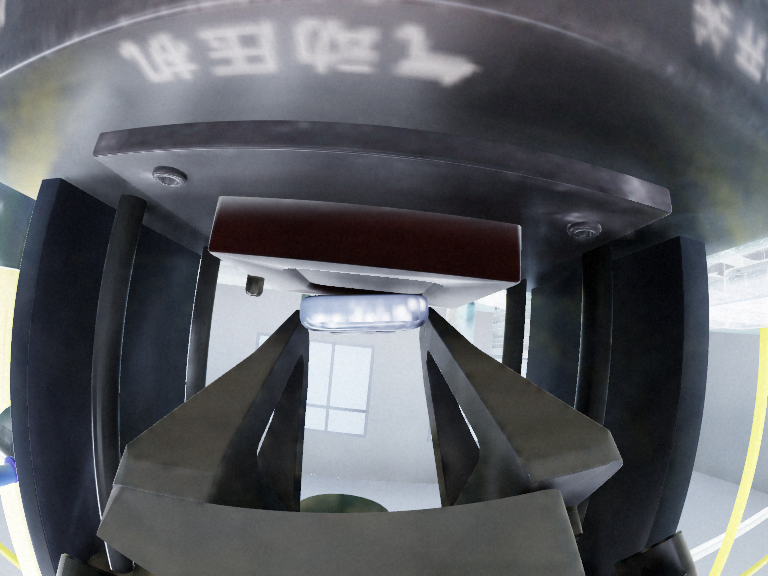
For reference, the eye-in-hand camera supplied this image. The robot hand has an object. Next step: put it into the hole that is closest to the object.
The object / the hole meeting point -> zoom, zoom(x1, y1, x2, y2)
zoom(180, 140, 520, 480)
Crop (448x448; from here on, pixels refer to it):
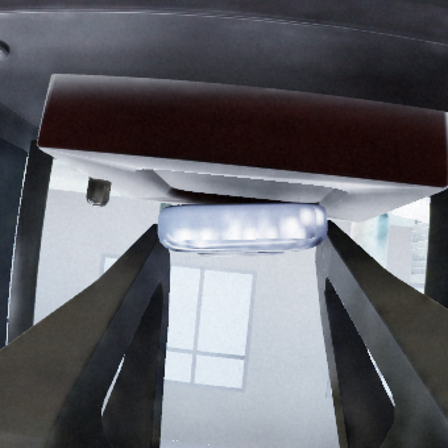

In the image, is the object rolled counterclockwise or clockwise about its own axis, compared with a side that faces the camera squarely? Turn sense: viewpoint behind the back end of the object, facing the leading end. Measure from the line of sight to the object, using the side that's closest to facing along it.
clockwise

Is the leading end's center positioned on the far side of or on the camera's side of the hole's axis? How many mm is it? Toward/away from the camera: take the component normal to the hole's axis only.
Hard to tell from this view: somewhere between 1.0 mm to the camera's side and 10.0 mm to the far side. I'd look again from closer, or from another side.

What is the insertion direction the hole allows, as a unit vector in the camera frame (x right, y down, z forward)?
[0.10, -0.98, 0.14]

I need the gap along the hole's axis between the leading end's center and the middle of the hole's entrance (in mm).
4.0 mm

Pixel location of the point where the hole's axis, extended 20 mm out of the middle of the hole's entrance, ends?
[234, 273]

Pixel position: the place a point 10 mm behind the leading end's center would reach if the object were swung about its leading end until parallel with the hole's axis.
[236, 250]

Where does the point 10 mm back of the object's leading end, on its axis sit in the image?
[241, 250]

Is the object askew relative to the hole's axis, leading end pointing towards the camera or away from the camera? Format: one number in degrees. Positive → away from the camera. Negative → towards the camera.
-1.0

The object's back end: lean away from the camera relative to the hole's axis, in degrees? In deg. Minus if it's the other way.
+1.0

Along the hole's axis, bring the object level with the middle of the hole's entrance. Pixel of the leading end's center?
[242, 195]

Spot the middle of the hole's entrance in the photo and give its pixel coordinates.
[242, 195]

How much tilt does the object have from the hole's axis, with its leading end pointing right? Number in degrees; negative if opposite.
-7.2

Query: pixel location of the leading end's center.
[240, 211]

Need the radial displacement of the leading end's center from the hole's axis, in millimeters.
0.4 mm
